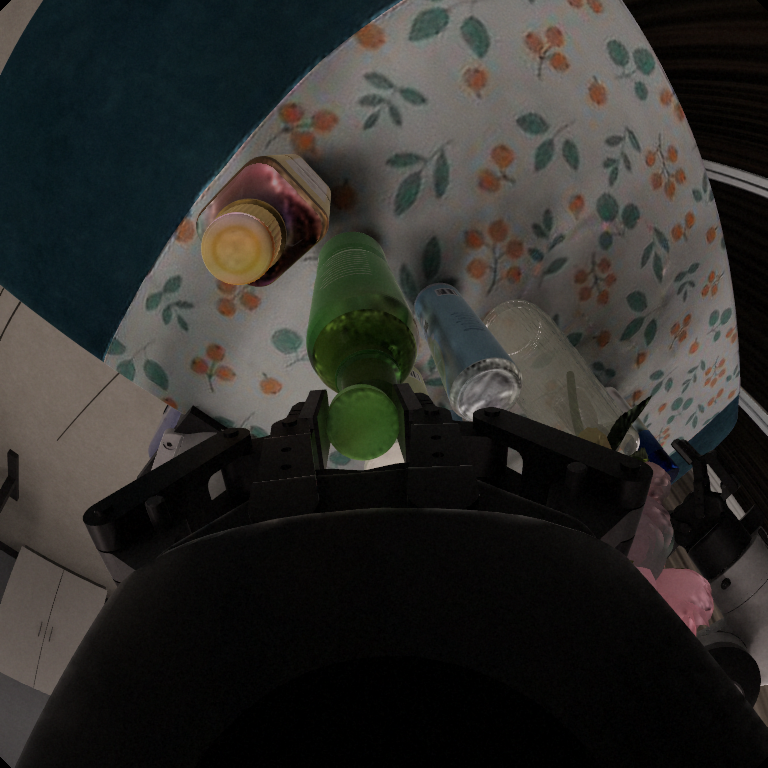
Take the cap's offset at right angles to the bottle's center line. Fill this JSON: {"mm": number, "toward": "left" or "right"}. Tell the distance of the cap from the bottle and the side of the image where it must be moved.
{"mm": 5, "toward": "right"}

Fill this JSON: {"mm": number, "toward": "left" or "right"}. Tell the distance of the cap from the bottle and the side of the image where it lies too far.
{"mm": 5, "toward": "left"}

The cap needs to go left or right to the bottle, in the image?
Right

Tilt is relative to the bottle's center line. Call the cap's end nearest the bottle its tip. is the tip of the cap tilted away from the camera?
yes

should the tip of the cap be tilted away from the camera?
no
